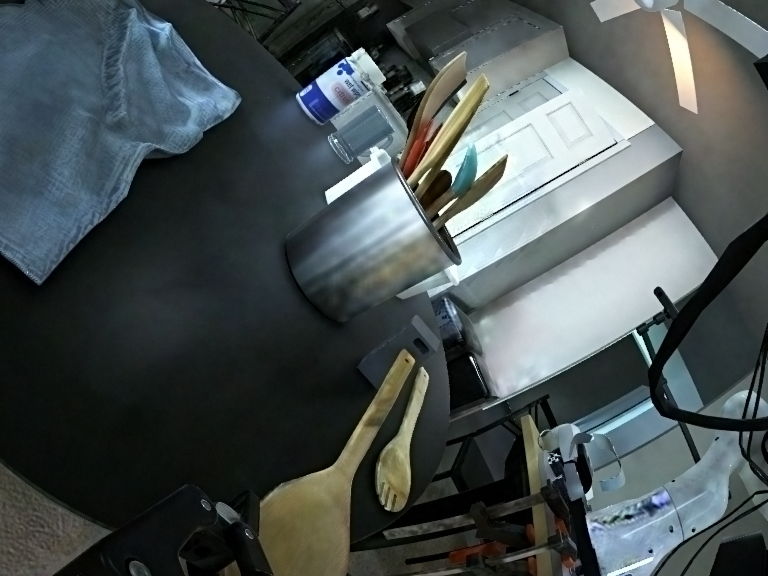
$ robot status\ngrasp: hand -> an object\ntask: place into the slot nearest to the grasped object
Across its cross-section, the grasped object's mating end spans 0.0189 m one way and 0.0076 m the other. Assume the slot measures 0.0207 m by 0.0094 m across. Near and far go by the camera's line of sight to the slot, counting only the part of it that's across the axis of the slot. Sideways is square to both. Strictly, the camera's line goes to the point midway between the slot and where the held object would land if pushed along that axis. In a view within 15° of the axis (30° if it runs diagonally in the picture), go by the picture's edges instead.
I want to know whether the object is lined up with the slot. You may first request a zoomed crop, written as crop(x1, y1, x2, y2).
crop(350, 310, 450, 410)
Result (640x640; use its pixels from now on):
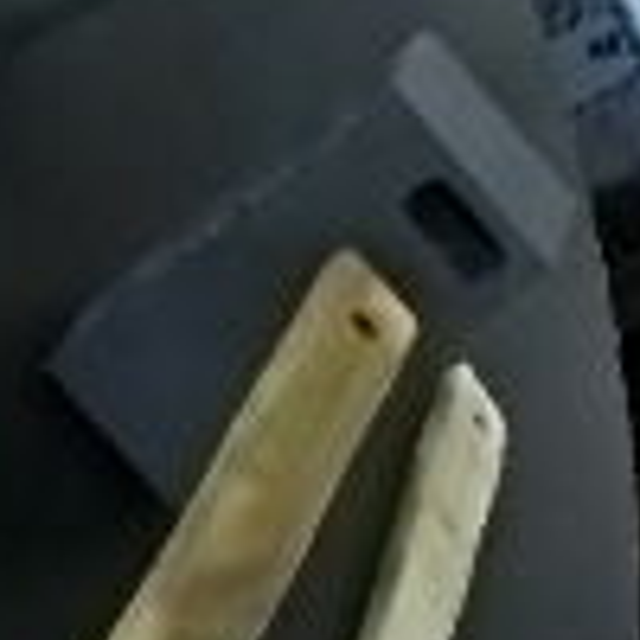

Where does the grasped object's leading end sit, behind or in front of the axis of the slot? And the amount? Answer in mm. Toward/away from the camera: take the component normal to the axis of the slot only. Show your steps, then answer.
Leading end at (372, 293), slot at (455, 231)
Gap along the axis ≈ 14.0 mm
Pushed straight in, it lands at (388, 263)
Its miss has a component of 58.1 px away from the viewer
Scale that way ≈ 5.35 px/mm
Offset = 58.1 / 5.35 = 10.9 mm
Answer: behind, 10.9 mm

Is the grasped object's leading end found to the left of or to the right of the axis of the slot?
left
